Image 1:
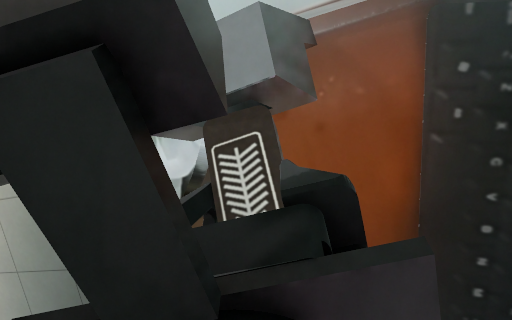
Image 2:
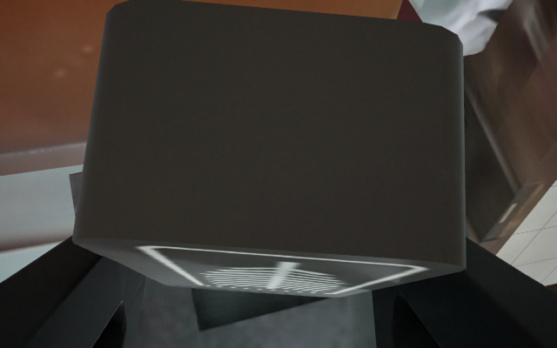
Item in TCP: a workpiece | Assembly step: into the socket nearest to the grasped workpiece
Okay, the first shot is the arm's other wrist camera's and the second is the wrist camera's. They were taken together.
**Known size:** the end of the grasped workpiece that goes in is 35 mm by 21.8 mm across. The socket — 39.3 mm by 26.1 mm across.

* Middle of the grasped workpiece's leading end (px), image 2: [257, 239]
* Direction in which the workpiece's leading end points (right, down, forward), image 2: [-0.05, 0.24, 0.97]
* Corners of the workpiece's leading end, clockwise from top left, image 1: [204, 119], [263, 103], [270, 118], [216, 133]

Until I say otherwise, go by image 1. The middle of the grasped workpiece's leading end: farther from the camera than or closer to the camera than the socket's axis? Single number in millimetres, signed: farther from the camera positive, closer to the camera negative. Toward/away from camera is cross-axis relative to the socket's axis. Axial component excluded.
0.1
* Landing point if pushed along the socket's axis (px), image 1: [237, 113]
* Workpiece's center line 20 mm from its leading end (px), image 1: [246, 155]

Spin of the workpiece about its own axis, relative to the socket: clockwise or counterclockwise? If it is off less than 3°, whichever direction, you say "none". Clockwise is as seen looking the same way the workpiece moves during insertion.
Clockwise

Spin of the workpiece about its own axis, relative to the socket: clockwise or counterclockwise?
Clockwise
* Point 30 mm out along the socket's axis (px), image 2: [290, 205]

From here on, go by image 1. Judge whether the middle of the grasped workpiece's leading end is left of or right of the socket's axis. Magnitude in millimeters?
4.3 mm right

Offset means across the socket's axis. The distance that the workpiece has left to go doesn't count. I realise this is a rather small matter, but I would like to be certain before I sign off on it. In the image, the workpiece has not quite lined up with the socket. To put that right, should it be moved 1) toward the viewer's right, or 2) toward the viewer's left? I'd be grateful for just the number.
2
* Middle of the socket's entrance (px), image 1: [229, 115]

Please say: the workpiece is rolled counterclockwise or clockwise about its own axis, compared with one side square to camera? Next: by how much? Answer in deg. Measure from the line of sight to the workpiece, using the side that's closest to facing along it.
8° counterclockwise
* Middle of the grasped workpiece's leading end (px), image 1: [238, 119]

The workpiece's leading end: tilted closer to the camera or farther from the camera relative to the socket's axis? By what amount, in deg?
7° farther

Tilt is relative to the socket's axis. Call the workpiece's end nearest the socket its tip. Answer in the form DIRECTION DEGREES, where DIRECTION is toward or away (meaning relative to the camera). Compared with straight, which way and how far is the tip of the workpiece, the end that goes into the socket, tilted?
away 7
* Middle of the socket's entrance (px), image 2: [276, 248]

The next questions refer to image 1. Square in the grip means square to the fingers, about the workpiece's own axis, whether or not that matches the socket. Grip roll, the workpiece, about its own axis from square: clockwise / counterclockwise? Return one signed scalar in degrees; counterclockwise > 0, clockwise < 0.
-1
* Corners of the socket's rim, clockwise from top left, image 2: [173, 212], [344, 174], [380, 285], [199, 331]
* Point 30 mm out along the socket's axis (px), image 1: [241, 171]
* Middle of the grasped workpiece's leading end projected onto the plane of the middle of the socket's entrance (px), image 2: [256, 243]
